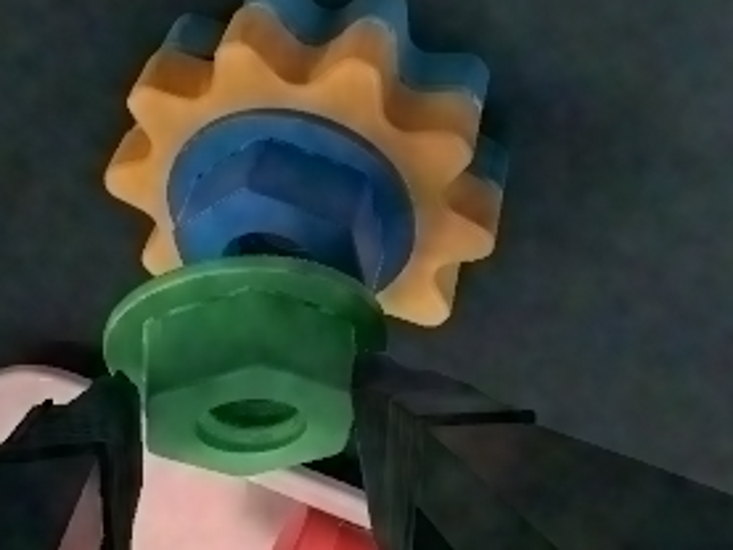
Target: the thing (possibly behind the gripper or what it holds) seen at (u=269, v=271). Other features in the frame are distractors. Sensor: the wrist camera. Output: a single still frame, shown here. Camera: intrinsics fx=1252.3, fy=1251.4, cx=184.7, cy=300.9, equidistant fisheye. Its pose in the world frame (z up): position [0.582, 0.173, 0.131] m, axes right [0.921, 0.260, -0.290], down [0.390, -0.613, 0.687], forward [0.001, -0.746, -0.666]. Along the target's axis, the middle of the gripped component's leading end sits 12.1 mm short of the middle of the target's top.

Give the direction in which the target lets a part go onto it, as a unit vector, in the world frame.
[0.00, 0.00, -1.00]
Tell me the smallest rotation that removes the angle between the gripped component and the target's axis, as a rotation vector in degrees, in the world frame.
[-5, -20, 0]
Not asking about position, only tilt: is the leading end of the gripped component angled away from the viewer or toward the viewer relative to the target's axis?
toward
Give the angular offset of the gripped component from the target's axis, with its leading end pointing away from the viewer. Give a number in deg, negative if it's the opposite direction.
-6
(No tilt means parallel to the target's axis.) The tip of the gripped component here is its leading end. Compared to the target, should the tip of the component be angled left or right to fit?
Right.
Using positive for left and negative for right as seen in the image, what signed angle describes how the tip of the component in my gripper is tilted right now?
20°
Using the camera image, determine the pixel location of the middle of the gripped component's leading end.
x=245, y=337
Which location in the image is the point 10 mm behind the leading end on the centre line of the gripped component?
x=249, y=409
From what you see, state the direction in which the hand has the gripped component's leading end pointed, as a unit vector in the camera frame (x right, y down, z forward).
[-0.02, -0.82, 0.56]
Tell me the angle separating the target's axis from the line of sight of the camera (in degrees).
46 degrees
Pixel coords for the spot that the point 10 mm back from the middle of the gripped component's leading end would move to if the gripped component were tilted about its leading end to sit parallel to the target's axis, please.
x=223, y=398
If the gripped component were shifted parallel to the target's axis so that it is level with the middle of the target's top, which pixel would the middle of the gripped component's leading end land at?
x=270, y=269
